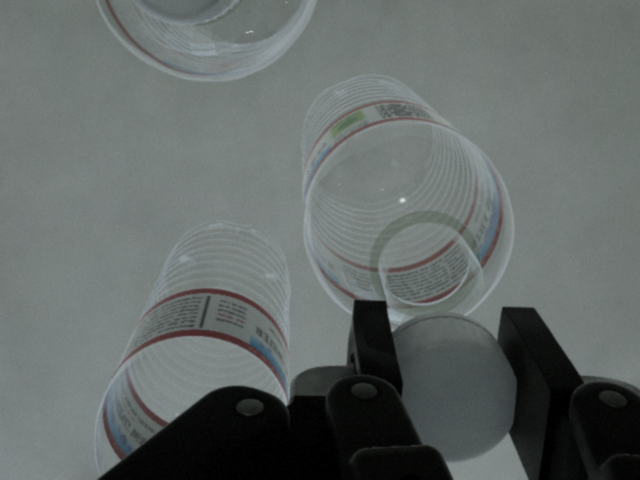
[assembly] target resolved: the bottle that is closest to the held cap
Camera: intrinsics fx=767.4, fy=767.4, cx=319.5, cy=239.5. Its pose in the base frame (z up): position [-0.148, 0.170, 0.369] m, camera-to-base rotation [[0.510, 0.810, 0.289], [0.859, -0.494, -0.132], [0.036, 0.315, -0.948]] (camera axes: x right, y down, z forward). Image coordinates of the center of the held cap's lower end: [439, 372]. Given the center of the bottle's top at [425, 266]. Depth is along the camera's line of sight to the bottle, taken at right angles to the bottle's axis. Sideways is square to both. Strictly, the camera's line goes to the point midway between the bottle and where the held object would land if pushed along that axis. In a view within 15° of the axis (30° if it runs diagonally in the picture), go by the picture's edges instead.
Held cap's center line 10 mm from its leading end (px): [447, 394]
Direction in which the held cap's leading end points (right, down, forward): [-0.02, -0.27, 0.96]
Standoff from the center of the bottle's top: 41 mm
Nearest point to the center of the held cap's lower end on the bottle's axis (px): [457, 333]

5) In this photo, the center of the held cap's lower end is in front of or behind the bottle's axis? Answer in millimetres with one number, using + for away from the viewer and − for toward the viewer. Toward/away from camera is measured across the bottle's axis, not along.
7

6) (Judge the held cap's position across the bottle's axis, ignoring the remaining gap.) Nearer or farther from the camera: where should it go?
nearer

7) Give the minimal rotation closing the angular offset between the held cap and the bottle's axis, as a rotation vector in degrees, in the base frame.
[1, 3, 0]

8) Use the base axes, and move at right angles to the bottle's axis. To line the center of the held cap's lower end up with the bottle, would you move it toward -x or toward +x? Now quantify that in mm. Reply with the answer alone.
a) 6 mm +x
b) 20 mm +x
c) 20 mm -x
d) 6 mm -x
d

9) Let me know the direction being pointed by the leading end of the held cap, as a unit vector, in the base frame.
[0.05, -0.01, -1.00]

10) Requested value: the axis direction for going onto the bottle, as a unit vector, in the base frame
[0.00, 0.00, -1.00]

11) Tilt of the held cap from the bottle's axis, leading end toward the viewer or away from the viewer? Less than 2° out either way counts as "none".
Away
